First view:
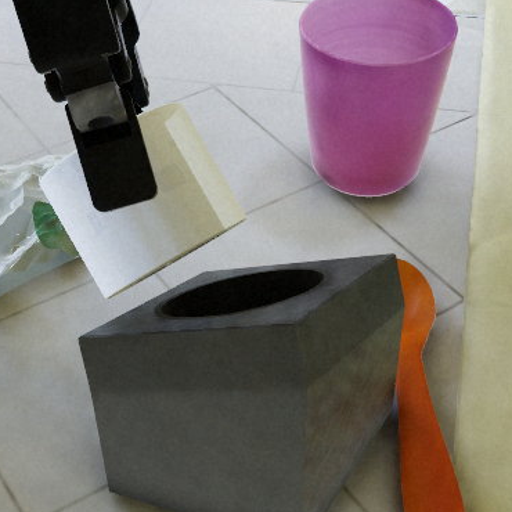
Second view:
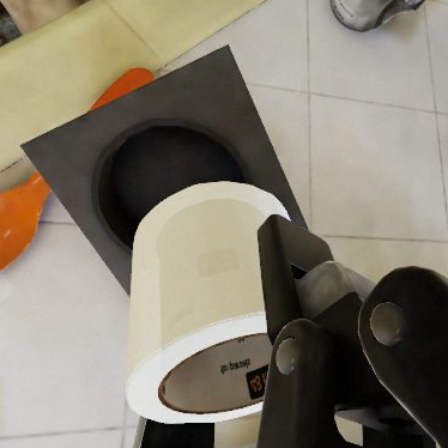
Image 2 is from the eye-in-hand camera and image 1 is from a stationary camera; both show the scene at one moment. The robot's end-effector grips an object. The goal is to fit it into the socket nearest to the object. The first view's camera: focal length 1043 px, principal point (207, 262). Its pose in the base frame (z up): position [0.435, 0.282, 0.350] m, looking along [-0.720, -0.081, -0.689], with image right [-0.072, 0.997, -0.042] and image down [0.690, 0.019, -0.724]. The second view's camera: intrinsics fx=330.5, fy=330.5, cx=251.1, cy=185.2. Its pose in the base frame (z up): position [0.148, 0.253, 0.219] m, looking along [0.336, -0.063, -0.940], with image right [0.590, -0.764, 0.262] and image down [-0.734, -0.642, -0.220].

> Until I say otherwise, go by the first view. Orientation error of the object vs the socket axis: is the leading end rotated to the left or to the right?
Right
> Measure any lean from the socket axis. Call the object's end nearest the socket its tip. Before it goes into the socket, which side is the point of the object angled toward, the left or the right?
It's angled toward the right.
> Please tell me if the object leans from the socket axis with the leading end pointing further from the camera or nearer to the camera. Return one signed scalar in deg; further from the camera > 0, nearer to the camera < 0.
-10
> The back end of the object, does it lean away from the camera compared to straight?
Yes
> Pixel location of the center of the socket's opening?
(242, 292)
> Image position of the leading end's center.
(177, 259)
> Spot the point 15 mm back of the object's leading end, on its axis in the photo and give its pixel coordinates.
(156, 223)
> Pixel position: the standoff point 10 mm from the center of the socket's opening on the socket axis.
(236, 265)
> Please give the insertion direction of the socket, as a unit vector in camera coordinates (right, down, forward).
[0.21, 0.96, 0.17]
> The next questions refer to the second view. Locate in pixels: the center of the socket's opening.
(174, 198)
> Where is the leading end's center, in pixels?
(215, 243)
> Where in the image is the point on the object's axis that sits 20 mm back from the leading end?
(224, 287)
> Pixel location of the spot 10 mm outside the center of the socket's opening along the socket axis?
(170, 208)
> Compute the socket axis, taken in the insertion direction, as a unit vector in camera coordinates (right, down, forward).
[-0.07, -0.34, 0.94]
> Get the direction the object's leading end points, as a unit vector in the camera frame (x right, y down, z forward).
[-0.23, -0.60, 0.76]
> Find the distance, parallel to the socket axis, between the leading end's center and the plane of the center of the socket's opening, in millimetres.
16.6 mm
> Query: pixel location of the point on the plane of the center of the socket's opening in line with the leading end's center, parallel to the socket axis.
(216, 223)
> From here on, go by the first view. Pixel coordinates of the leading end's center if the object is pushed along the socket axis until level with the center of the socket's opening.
(187, 303)
